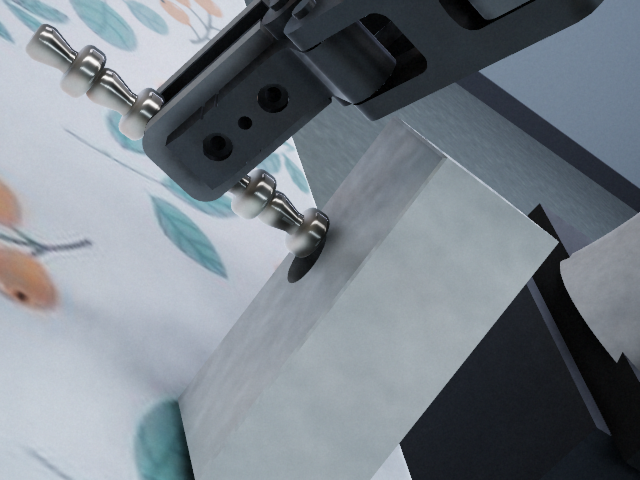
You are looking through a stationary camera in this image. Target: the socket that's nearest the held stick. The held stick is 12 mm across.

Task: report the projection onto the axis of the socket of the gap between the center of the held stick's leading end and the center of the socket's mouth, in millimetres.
1.4
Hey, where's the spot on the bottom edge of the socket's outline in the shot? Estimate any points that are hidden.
(289,282)
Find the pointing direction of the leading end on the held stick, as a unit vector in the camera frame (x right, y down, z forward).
[0.77, 0.55, 0.32]
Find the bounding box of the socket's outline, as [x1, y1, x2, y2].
[287, 231, 326, 283]
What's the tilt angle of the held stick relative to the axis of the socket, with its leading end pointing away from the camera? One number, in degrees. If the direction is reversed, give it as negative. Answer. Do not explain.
0
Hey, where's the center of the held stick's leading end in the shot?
(316,239)
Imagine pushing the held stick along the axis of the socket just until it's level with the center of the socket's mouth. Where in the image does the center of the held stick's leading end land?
(321,242)
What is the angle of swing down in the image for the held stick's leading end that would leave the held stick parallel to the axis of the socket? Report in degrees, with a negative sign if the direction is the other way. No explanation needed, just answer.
-1
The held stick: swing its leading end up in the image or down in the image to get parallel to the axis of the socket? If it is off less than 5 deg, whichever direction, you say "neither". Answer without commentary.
neither
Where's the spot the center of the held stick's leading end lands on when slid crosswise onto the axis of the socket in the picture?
(302,253)
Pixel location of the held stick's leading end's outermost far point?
(309,234)
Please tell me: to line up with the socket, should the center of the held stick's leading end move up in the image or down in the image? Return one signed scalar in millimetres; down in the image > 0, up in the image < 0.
4.7
